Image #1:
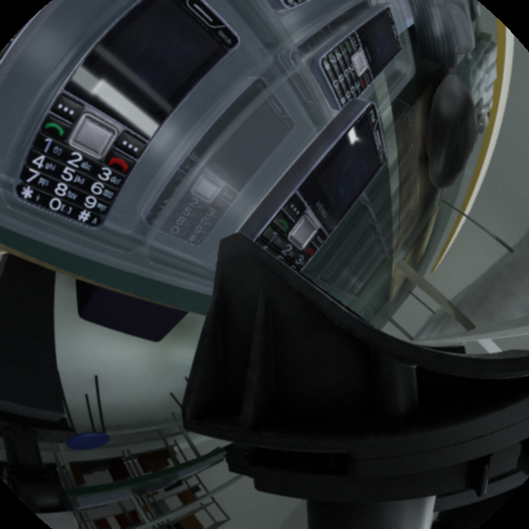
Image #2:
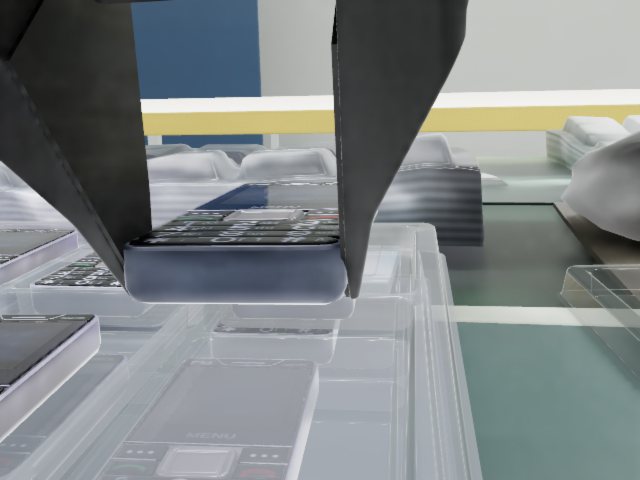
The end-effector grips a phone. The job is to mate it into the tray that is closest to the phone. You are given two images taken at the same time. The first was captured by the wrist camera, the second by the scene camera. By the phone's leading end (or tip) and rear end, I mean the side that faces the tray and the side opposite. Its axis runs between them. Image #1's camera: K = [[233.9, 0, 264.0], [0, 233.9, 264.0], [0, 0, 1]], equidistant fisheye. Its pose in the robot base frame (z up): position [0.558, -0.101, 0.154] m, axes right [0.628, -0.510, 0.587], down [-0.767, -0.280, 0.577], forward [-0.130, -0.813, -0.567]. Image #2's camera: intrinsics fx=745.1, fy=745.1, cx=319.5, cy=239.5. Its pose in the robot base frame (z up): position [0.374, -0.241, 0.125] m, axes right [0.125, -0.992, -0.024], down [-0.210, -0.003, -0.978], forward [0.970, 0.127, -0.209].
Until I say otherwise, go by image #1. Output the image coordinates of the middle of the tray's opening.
(260, 189)
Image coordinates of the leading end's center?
(306, 193)
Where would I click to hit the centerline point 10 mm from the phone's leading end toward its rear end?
(320, 200)
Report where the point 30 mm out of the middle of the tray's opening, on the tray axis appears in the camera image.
(291, 210)
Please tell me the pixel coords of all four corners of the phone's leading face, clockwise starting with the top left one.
(351, 95), (369, 153), (264, 284), (211, 260)
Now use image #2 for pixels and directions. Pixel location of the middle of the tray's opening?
(274, 365)
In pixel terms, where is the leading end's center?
(280, 253)
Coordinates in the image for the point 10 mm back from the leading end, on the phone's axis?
(278, 220)
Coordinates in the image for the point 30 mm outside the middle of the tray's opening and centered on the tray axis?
(270, 264)
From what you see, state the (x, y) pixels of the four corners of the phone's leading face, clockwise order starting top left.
(125, 306), (246, 221), (376, 220), (340, 308)
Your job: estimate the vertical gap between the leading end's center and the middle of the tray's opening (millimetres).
30.3
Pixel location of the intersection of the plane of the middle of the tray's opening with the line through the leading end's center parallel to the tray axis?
(283, 349)
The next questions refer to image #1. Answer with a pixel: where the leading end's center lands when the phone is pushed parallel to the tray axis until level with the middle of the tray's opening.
(273, 174)
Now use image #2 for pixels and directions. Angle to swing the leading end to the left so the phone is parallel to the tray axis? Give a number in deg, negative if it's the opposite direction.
0.5
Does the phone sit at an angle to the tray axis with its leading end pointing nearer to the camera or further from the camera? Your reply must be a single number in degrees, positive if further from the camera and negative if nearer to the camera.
-1.1
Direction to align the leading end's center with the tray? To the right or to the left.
left
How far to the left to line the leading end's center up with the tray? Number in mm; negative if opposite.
2.9
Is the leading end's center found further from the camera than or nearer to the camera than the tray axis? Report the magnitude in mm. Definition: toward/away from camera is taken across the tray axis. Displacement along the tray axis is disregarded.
12.5 mm further
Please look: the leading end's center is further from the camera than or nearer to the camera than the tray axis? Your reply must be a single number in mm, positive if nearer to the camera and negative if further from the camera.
-12.5
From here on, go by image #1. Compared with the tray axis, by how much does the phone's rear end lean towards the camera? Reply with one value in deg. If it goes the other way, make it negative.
0.4
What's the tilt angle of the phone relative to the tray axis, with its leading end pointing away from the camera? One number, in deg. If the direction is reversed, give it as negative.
0.4
